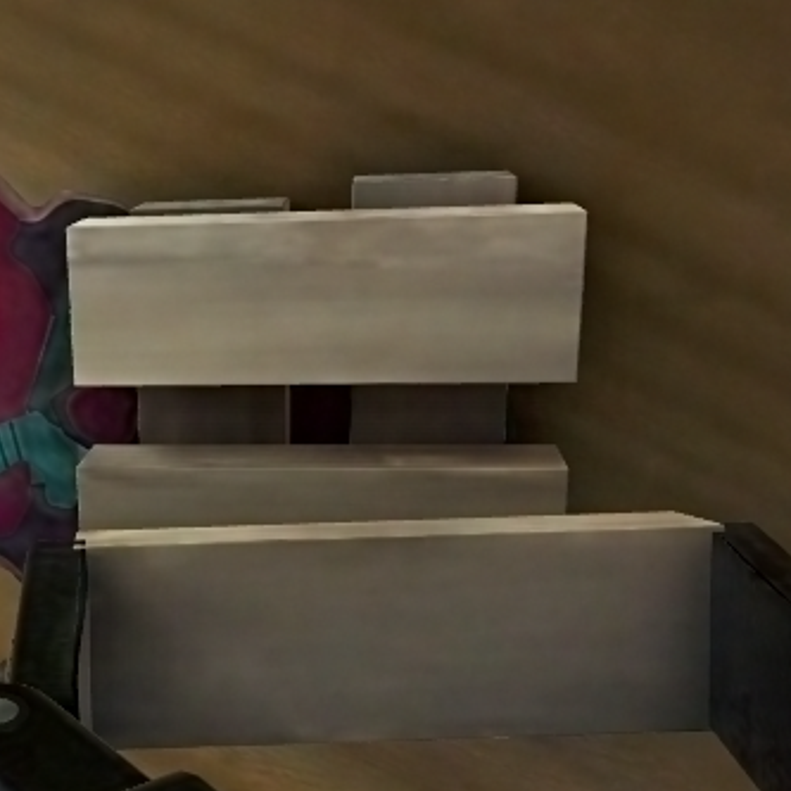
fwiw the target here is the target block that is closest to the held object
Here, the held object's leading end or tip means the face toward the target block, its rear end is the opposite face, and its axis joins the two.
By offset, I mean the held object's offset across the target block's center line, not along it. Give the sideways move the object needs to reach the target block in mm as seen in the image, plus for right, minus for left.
-9 mm
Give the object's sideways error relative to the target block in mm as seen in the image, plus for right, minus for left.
+9 mm
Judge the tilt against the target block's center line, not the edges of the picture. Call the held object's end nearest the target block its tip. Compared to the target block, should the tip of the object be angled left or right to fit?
Right.
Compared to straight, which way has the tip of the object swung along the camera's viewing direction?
Away from the camera
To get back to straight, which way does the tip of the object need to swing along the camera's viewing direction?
Toward the camera
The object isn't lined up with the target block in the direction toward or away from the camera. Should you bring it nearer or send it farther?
Farther
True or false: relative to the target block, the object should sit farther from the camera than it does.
True
